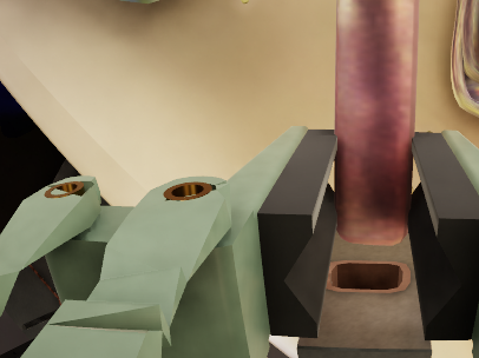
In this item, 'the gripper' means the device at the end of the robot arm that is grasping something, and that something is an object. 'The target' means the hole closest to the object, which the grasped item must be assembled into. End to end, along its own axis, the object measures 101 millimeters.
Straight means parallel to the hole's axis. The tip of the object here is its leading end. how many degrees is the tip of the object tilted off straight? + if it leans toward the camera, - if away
+14°

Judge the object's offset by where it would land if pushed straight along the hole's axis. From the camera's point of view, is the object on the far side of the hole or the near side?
The near side

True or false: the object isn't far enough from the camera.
True

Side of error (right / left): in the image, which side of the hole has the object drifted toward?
Right

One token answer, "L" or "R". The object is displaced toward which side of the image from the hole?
R
